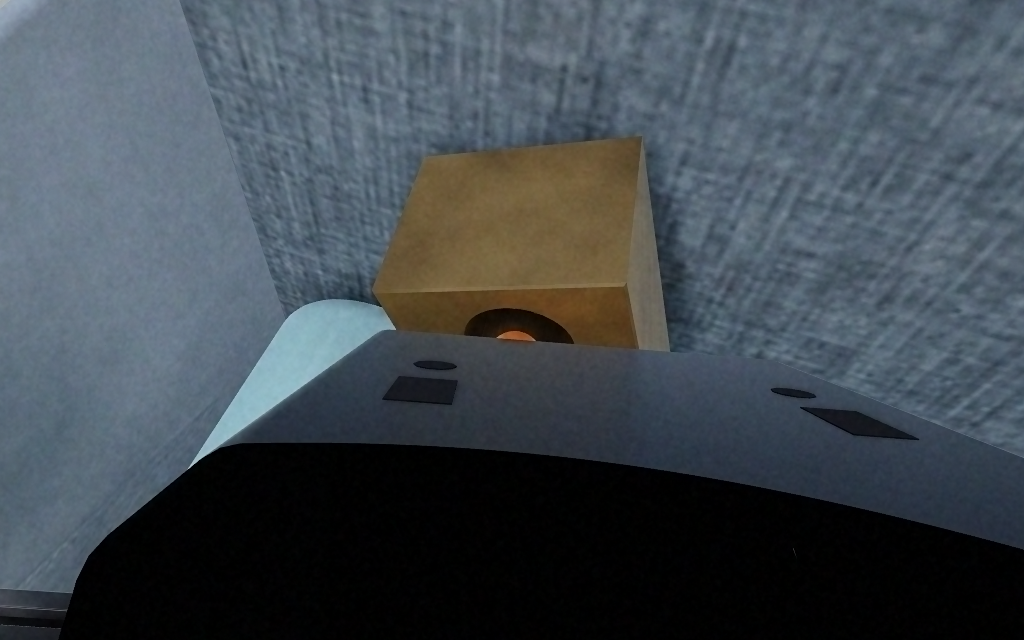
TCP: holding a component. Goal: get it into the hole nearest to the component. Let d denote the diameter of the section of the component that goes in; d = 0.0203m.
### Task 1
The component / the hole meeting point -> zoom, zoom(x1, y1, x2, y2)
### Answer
zoom(430, 230, 650, 450)
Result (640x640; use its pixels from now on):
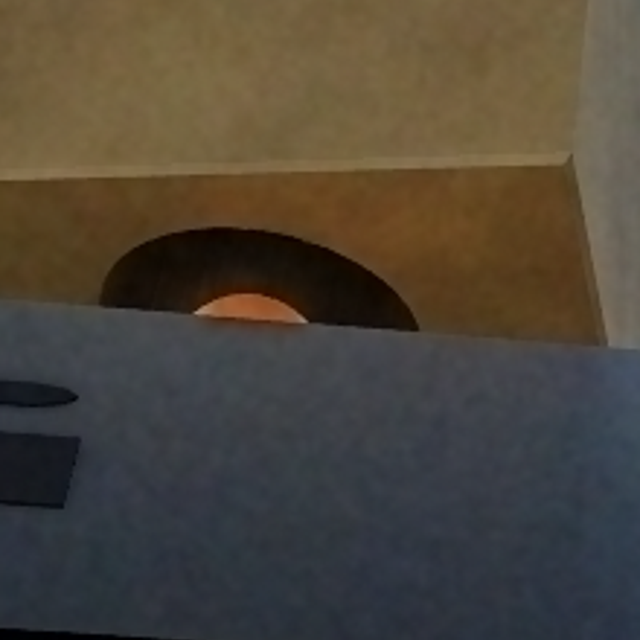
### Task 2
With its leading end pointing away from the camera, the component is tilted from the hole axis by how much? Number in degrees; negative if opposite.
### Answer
+1
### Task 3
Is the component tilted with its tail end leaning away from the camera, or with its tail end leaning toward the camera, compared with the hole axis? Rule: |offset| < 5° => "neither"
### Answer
neither
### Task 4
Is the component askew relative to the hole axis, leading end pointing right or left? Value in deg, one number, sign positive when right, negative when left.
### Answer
-5
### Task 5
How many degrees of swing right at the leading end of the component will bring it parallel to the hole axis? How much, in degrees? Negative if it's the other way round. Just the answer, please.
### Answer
+5
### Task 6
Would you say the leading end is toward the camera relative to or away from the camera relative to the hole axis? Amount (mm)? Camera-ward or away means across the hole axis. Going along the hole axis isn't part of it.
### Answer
Toward, 4.1 mm
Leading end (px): (253, 306)
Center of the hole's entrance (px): (259, 330)
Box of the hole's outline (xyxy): [100, 228, 422, 421]
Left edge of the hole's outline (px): (99, 296)
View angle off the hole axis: 56°
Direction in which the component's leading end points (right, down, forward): [0.09, -0.79, 0.61]
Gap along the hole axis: 1.1 mm
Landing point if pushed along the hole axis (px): (256, 293)
